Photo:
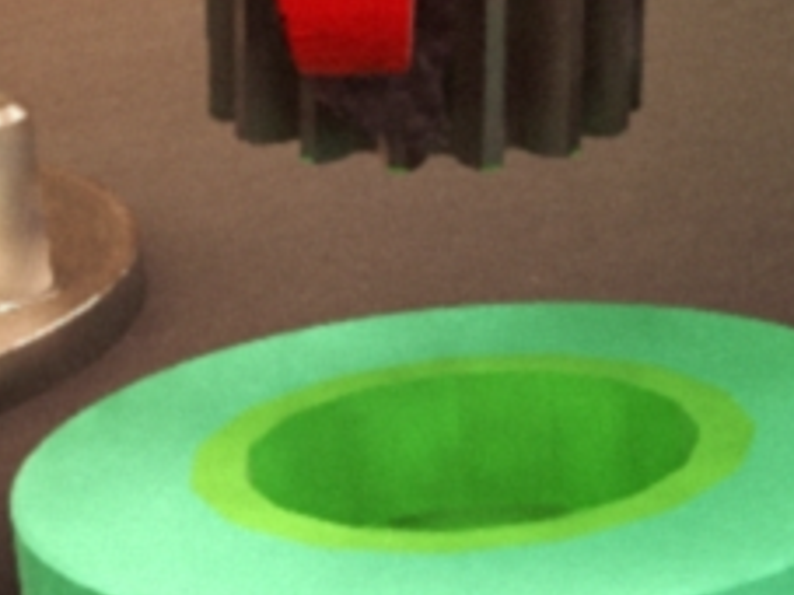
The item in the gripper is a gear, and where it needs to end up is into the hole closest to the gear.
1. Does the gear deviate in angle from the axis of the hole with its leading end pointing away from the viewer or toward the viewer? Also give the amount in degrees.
away, 2°
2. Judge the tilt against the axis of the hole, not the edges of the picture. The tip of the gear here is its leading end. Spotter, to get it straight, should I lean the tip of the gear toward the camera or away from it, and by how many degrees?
Toward the camera, 2°
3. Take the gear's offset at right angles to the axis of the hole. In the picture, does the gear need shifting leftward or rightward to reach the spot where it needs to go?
It needs shifting rightward.
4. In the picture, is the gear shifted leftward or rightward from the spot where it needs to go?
It's shifted leftward.
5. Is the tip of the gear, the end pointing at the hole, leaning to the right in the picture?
No
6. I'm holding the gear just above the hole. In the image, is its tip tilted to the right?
No
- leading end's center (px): (422, 105)
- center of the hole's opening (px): (470, 446)
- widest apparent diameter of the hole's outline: 458 px
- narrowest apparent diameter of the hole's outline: 156 px
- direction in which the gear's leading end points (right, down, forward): [0.00, 0.93, 0.38]
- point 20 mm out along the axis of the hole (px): (455, 257)
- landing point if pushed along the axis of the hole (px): (450, 448)
